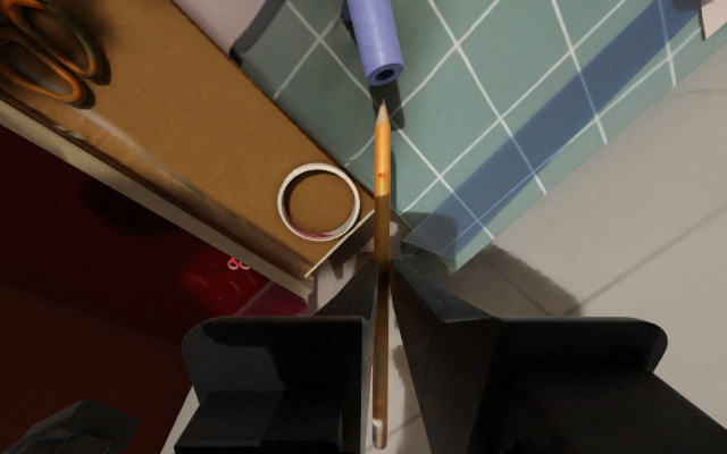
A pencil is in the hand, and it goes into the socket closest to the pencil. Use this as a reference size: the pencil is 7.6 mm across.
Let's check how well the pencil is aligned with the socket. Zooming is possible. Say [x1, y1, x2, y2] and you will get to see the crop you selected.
[310, 40, 440, 170]
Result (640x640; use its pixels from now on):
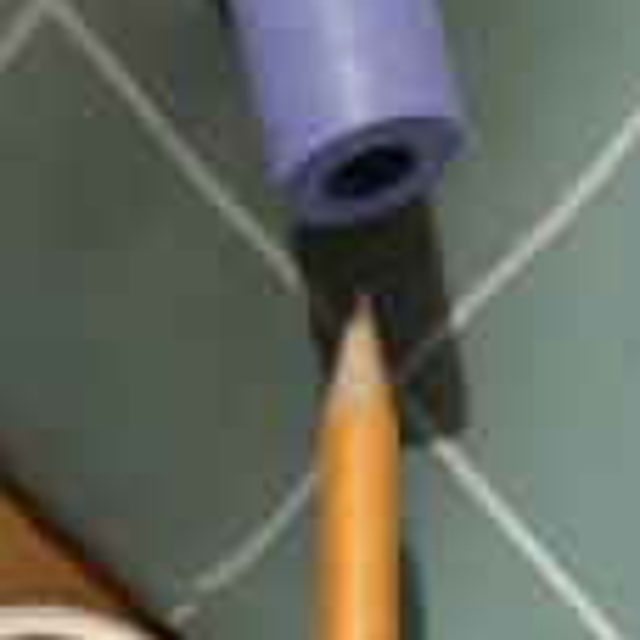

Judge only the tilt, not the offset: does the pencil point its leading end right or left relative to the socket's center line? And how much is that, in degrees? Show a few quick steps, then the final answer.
Leading end at (360,285)
20 mm back along its center line: (358,491)
If it were straight, that would be at (409,493)
The difference has a component of 47.5 px left
At about 10.42 px/mm, that's 47.5 / 10.42 = 4.6 mm
Its rear end leans asin(4.6 / 20) = 13° that way, so its leading end points right
=> Right, 13°

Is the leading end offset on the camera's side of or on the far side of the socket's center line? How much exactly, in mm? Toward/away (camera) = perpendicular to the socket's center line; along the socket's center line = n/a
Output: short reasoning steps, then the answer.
Leading end at (360,285), socket at (369,174)
Gap along the axis ≈ 7.0 mm
Pushed straight in, it lands at (343,210)
Its miss has a component of 25.2 px away from the camera
Scale that way ≈ 4.84 px/mm
Offset = 25.2 / 4.84 = 5.2 mm
=> Far side, 5.2 mm

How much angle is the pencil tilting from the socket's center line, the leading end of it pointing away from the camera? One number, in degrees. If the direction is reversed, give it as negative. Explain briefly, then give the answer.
If it were straight, the pencil would be seen about 71° from end-on
It's seen about 61° from end-on
Its rear end leans 71 - 61 = 10° towards the camera, so its leading end points away from the camera
=> 10

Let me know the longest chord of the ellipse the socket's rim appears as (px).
101 px

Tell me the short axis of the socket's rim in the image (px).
45 px

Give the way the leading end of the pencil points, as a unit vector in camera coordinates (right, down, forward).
[0.01, -1.00, -0.01]

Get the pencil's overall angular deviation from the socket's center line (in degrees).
17°
